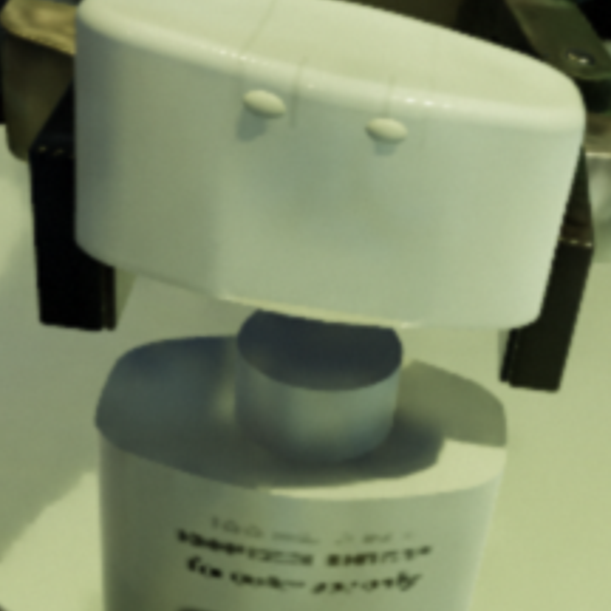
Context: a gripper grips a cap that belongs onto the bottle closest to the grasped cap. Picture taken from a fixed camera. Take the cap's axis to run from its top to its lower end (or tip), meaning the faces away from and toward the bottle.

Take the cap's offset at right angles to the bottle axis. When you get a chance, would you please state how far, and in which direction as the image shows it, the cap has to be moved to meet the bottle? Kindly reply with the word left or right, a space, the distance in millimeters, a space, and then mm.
right 1 mm

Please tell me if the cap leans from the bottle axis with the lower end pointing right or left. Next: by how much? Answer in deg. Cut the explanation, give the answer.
1 degree left

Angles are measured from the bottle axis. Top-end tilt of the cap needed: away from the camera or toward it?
The top end needs tilting 8° toward the camera.

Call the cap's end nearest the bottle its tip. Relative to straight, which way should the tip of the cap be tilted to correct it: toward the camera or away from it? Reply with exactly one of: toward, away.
away

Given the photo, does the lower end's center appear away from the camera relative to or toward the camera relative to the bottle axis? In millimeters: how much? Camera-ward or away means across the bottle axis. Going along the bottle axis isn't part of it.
3 mm toward

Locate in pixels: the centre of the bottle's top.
[322, 342]

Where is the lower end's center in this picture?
[325, 256]

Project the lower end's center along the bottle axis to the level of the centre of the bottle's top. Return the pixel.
[315, 355]
